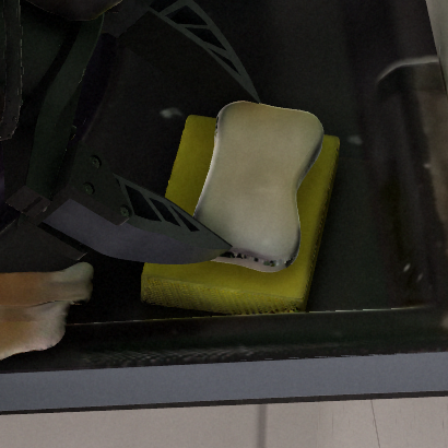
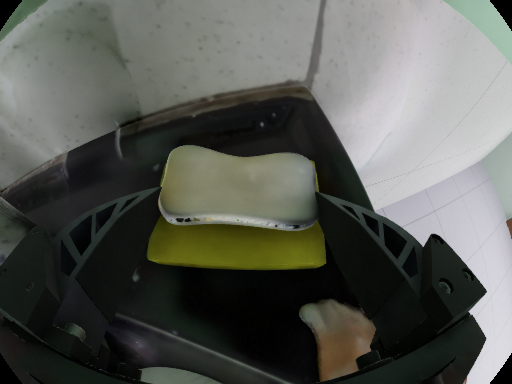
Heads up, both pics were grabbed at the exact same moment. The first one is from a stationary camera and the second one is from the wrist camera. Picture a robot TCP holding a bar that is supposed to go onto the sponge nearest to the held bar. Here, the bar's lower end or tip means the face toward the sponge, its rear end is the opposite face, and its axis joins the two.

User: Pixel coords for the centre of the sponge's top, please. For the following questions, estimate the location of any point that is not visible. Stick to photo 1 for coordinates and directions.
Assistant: [243, 203]

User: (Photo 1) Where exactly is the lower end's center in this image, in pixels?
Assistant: [255, 197]

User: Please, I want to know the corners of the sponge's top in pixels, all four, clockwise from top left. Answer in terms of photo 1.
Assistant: [186, 112], [343, 133], [303, 298], [139, 276]

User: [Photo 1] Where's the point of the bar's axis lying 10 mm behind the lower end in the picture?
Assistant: [257, 182]

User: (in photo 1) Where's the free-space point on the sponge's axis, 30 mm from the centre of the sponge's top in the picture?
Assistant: [245, 153]

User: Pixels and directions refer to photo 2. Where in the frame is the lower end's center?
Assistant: [241, 192]

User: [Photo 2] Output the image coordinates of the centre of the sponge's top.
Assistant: [234, 207]

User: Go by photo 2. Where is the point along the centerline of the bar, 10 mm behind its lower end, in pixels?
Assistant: [242, 183]

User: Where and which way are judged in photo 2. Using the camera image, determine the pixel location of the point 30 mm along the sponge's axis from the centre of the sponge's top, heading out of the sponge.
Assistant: [229, 184]

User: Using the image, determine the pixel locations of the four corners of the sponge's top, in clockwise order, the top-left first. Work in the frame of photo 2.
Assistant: [163, 159], [314, 159], [327, 265], [145, 260]

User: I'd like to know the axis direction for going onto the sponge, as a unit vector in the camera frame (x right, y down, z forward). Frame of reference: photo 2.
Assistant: [-0.01, 0.43, 0.90]

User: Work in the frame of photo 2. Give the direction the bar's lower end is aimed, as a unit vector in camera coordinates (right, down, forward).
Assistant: [-0.11, 0.50, 0.86]

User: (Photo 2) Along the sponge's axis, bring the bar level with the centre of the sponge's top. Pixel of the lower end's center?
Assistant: [242, 198]

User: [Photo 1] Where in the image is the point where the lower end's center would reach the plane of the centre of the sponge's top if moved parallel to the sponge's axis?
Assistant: [254, 212]

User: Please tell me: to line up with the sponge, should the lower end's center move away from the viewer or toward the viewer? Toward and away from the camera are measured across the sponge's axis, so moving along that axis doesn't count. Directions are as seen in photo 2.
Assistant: Toward

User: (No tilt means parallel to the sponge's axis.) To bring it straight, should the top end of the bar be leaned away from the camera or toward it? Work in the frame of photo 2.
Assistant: Lean it 3 degrees toward the camera.

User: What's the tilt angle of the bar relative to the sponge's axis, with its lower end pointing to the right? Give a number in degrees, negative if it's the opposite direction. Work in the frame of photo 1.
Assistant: -3
